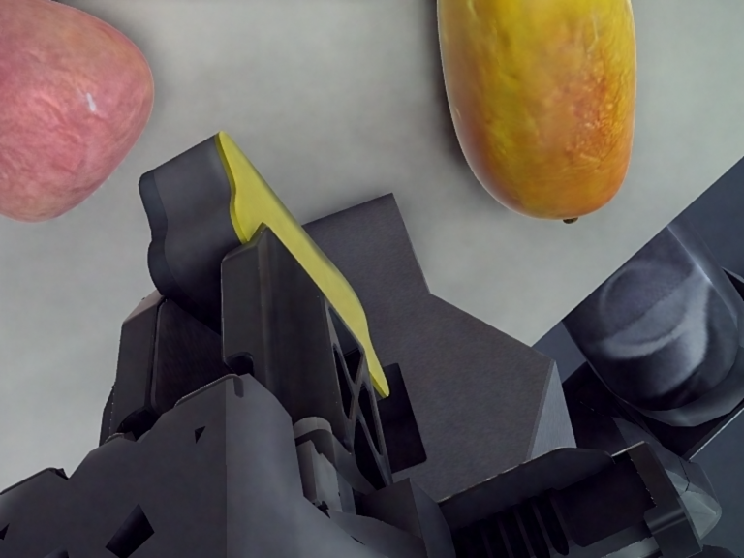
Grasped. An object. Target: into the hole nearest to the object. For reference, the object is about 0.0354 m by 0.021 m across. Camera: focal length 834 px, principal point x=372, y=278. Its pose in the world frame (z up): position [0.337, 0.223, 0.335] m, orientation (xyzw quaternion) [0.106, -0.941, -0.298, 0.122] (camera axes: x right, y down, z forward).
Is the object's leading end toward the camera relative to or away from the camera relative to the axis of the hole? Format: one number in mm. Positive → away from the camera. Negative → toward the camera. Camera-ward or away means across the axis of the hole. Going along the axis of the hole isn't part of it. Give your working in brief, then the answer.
Leading end at x=341, y=365, hole at x=371, y=421
Gap along the axis ≈ 18.1 mm
Pushed straight in, it lands at x=363, y=411
Its miss has a component of 13.1 px away from the camera
Scale that way ≈ 2.77 px/mm
Offset = 13.1 / 2.77 = 4.7 mm
So: 4.7
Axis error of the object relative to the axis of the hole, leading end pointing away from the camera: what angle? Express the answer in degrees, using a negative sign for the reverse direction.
11
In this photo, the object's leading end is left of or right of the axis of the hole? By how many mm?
0.6 mm left
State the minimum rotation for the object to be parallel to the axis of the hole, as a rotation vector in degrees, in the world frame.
[10, 7, -9]
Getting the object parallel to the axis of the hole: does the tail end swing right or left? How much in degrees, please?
11 deg right
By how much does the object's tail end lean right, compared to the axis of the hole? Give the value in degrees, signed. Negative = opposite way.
-11
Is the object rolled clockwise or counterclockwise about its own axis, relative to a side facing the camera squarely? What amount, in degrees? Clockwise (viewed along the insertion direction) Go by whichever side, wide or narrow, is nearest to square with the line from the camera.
21 deg clockwise
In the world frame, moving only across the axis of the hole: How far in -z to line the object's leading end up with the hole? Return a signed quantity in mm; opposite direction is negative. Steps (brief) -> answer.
Move right ≈ 0.6 mm, along [-0.82, -0.55, -0.16]
Move away from the camera ≈ -4.7 mm, along [0.14, 0.09, -0.99]
z: 0.6 × -0.16 + -4.7 × -0.99 = 4.6 mm
So: -4.6
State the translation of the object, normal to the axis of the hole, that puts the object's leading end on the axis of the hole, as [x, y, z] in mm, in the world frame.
[-1.2, -0.8, 4.6]
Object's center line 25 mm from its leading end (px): x=294, y=315
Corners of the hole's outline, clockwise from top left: x=323, y=387, x=399, y=360, x=428, y=462, x=341, y=491
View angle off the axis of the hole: 44 deg
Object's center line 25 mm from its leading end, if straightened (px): x=306, y=292
